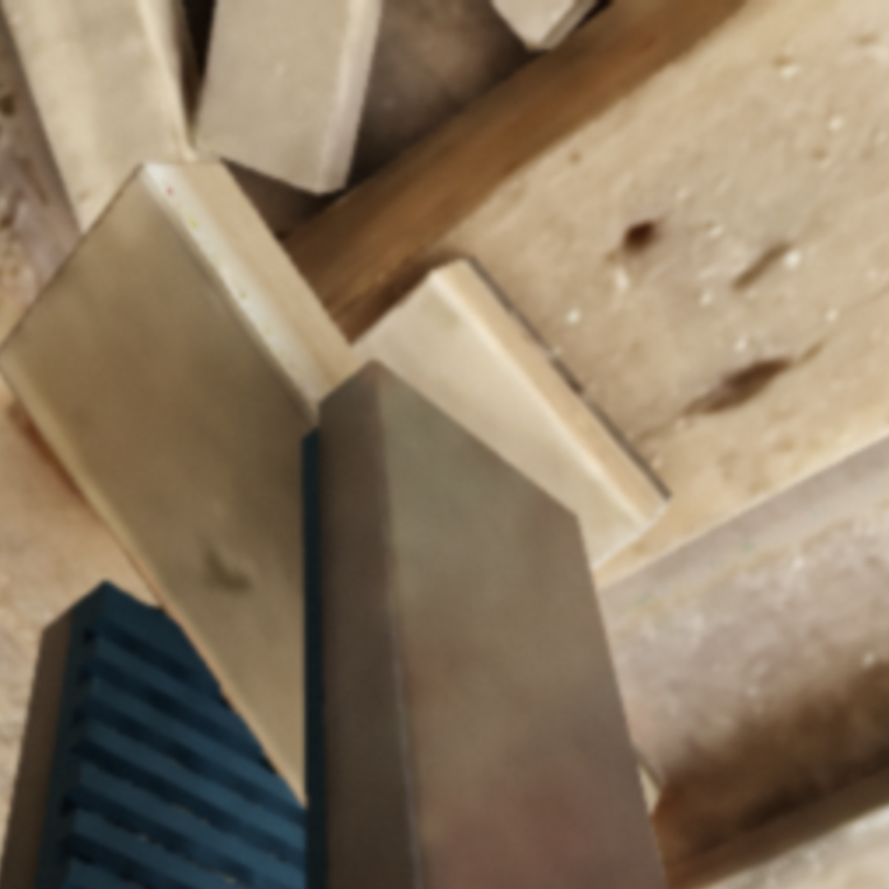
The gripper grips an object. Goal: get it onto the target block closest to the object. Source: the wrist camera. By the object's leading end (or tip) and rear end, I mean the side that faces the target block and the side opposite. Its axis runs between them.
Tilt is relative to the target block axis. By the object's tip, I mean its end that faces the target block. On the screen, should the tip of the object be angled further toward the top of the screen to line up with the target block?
Yes
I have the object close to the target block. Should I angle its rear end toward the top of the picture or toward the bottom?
Bottom
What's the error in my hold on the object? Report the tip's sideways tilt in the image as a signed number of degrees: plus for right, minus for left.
2°
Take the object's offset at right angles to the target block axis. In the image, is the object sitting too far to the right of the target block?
Yes
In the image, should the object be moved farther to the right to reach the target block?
No
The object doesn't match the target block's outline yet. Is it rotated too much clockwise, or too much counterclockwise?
It's rotated too much clockwise.
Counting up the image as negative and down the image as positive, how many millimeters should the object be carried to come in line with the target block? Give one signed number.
+15.4 mm
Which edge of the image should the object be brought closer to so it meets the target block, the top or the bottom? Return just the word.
bottom
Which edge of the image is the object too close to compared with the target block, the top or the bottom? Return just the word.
top
